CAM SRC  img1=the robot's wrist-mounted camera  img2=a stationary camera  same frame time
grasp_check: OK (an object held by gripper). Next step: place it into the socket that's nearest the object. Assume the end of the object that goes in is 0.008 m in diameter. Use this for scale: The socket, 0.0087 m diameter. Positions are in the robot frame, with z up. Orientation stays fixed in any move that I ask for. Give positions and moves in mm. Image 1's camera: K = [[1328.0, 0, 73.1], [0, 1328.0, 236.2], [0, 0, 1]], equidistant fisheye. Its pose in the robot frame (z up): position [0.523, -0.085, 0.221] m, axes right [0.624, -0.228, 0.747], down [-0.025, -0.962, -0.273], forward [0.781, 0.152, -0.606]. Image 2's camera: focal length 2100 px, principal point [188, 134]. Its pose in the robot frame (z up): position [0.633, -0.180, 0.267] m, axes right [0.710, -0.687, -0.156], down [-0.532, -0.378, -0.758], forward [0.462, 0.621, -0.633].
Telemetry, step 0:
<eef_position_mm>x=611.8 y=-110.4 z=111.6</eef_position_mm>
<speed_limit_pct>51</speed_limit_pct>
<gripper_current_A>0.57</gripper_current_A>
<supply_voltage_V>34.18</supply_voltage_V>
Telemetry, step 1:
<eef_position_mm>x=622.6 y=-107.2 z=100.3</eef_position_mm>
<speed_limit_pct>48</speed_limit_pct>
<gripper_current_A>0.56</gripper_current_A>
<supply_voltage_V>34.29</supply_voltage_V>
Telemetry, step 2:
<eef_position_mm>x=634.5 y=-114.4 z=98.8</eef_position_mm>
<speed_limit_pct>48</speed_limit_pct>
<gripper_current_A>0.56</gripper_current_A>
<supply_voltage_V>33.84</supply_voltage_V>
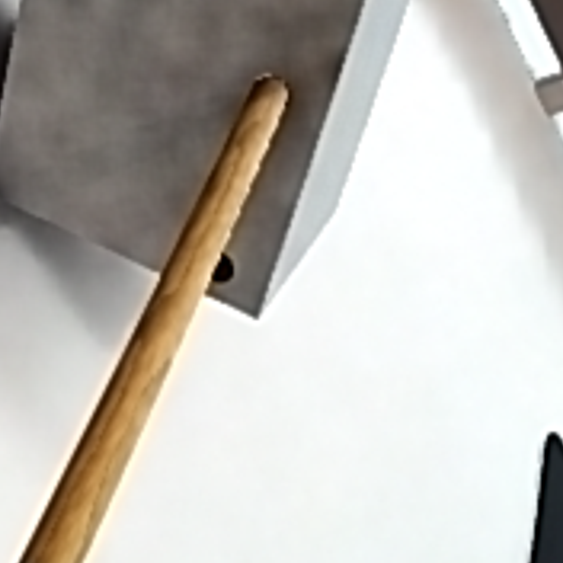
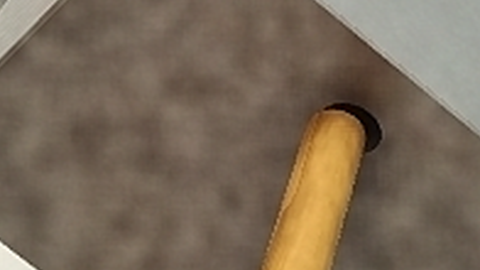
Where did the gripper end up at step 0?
x=611.8 y=-110.4 z=111.6
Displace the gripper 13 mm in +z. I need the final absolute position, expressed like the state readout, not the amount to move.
x=634.5 y=-114.4 z=111.8
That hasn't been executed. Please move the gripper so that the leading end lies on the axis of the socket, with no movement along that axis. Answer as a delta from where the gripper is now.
x=0.5 y=-1.0 z=-1.3
